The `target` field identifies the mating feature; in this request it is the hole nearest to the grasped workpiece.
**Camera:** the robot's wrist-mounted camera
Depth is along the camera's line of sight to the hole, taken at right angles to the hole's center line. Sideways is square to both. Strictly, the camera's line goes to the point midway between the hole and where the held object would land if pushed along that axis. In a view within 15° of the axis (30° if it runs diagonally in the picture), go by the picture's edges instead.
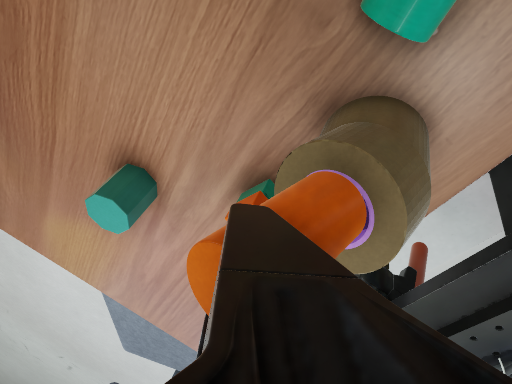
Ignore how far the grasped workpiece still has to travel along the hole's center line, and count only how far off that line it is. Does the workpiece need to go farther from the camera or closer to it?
Farther from the camera, by 14.6 mm.
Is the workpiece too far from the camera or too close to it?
Too close to the camera, by 14.6 mm.
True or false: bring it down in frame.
True
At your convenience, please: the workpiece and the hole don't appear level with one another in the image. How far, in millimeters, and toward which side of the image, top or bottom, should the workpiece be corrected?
Toward the bottom, 1.6 mm
